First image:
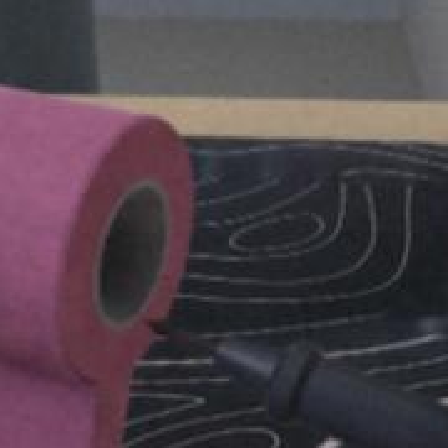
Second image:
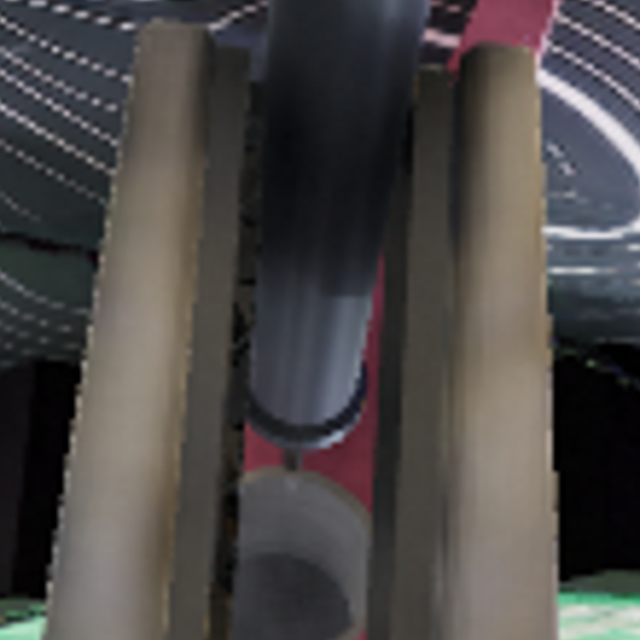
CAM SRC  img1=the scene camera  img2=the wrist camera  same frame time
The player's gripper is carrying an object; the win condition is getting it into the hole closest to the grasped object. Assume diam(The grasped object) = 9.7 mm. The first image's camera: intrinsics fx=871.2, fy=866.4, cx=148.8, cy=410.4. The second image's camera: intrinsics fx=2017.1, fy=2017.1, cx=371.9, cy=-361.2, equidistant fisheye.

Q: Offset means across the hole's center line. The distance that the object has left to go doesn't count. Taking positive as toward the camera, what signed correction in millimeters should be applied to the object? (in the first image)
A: +4.6 mm

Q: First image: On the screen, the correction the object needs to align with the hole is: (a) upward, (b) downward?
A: (a) upward

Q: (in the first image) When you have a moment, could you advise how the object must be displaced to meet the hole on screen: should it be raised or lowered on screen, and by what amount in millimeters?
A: Raised, 6.8 mm

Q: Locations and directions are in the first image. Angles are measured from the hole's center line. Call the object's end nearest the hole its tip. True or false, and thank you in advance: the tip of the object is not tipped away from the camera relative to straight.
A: True

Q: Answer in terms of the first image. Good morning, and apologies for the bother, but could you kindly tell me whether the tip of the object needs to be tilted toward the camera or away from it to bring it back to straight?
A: Away

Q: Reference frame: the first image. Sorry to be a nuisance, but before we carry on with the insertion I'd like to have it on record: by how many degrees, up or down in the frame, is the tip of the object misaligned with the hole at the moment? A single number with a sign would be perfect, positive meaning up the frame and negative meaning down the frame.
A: +6°

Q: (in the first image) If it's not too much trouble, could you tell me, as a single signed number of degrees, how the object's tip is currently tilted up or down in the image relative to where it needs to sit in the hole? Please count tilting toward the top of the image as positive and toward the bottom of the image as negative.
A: +6°

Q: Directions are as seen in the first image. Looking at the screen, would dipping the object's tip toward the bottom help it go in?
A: Yes
